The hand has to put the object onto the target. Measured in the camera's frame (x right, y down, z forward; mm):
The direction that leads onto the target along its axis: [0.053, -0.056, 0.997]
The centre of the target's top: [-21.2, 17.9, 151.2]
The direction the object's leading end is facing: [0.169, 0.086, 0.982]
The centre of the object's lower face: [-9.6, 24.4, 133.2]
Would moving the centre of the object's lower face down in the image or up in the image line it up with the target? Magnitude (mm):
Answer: Up, 5.5 mm
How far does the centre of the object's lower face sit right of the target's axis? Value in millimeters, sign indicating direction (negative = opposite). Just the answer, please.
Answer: +12.6
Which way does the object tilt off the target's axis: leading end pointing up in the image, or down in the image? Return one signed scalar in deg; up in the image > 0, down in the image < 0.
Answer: -8
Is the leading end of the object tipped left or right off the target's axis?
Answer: Right
